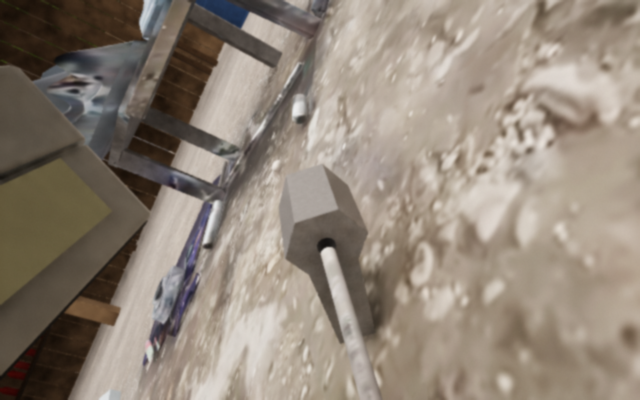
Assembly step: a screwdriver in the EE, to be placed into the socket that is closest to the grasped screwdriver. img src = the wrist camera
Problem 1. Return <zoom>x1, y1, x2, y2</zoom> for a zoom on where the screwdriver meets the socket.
<zoom>280, 210, 380, 310</zoom>
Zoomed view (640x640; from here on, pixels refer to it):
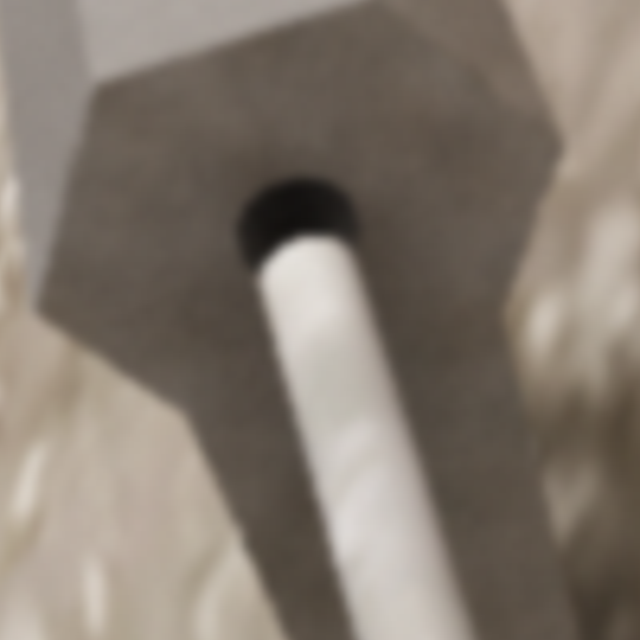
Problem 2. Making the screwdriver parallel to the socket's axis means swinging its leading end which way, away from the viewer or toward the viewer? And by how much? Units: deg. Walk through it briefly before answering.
Leading end at (309, 274)
30 mm back along its center line: (388, 542)
If it were straight, that would be at (373, 515)
The difference has a component of 31.1 px away from the viewer
At about 10.04 px/mm, that's 31.1 / 10.04 = 3.1 mm
Its tail end leans asin(3.1 / 30) = 6° that way, so its leading end points toward the viewer
Answer: 6 degrees away
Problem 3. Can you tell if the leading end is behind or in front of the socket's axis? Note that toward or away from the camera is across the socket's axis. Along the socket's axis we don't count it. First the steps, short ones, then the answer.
Leading end at (309, 274), socket at (298, 231)
Gap along the axis ≈ 8.5 mm
Pushed straight in, it lands at (293, 215)
Its miss has a component of 16.1 px toward the viewer
Scale that way ≈ 9.34 px/mm
Offset = 16.1 / 9.34 = 1.7 mm
Answer: In front
